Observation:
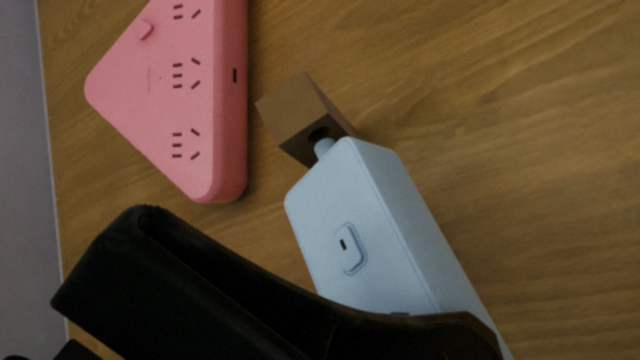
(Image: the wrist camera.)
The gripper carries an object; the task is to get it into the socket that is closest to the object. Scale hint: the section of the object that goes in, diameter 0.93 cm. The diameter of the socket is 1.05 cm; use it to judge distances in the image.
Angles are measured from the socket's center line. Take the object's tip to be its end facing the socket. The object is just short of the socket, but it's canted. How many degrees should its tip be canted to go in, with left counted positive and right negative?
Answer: +3°
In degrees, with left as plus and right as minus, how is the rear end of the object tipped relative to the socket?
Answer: +3°
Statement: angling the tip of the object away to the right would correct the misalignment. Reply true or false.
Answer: false
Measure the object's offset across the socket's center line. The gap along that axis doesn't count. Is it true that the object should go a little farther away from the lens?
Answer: No
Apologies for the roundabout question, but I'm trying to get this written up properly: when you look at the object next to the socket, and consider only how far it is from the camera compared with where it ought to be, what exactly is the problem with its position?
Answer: It's too far from the camera
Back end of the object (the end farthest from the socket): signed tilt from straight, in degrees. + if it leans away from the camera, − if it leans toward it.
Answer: -9°
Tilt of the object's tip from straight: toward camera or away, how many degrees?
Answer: Away, 9°
